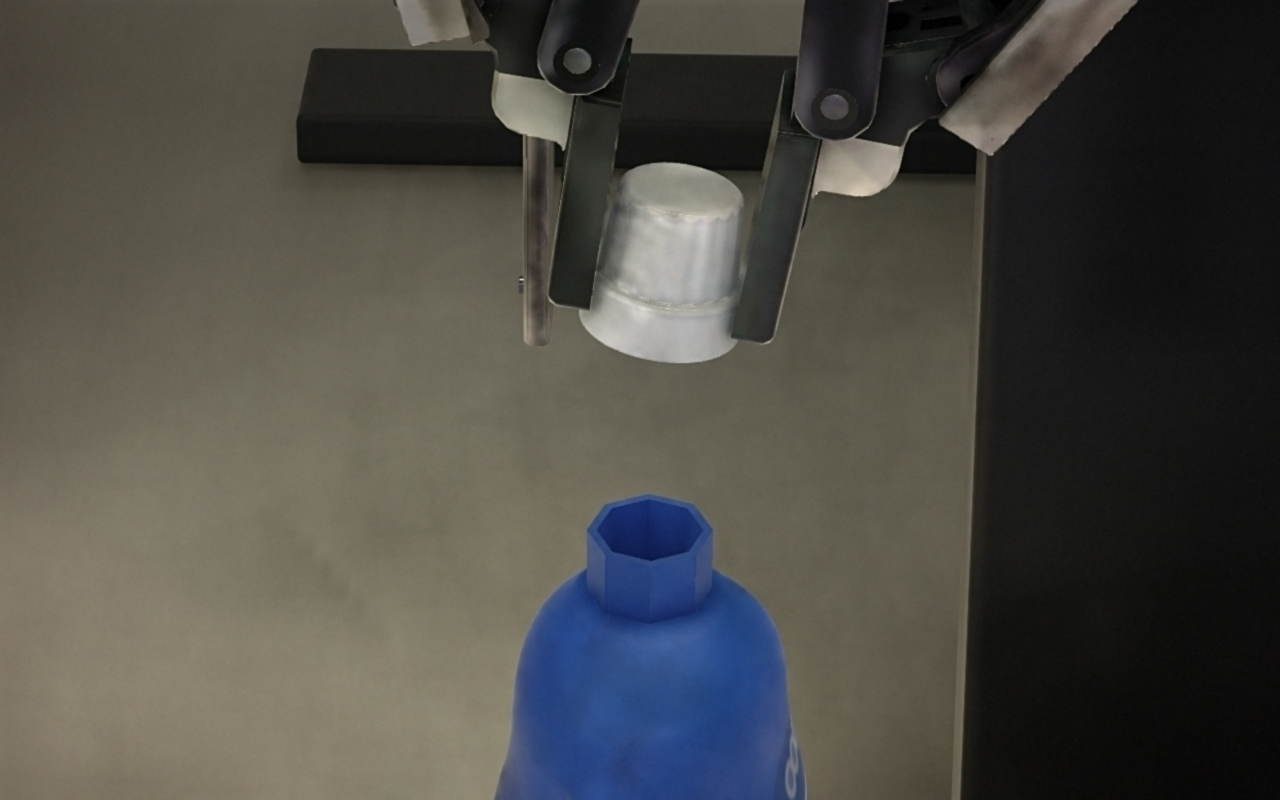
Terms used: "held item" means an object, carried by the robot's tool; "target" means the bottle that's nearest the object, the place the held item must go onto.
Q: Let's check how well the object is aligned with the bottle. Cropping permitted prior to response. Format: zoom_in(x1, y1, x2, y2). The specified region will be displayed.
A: zoom_in(450, 200, 960, 710)
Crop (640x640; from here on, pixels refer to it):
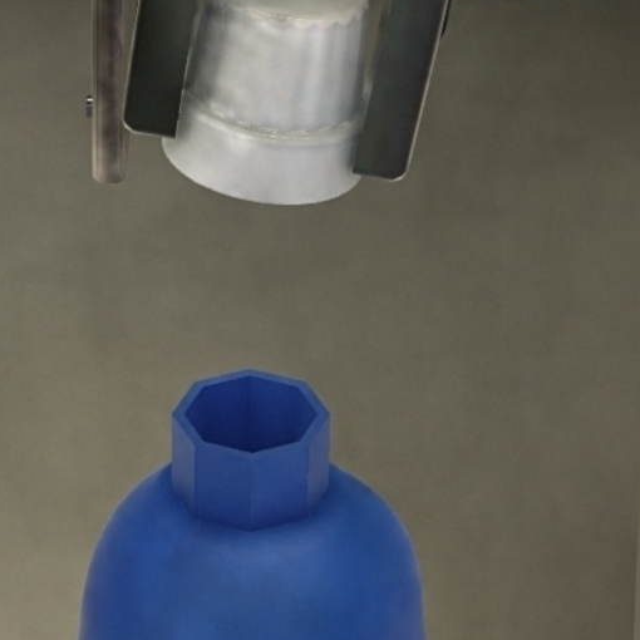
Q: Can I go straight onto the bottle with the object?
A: No. Tilt the object's rear end 9° left and 4° toward the camera, pivoting on its leading end. Move the object 1.3 mm left and 2.6 mm toward the camera. Then slide it straight on.
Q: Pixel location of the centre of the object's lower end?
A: [261, 157]
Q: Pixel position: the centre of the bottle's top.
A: [250, 412]
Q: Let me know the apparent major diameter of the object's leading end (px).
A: 203
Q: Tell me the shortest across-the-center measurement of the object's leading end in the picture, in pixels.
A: 93
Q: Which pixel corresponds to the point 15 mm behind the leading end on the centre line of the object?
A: [281, 48]
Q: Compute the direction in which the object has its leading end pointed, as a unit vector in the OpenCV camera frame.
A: [-0.15, 0.87, 0.48]
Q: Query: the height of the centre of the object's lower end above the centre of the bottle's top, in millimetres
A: 35.9
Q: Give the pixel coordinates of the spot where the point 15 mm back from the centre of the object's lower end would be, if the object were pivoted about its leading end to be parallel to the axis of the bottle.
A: [262, 52]
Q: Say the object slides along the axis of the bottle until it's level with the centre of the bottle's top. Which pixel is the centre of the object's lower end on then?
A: [261, 401]
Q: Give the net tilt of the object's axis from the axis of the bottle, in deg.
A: 10
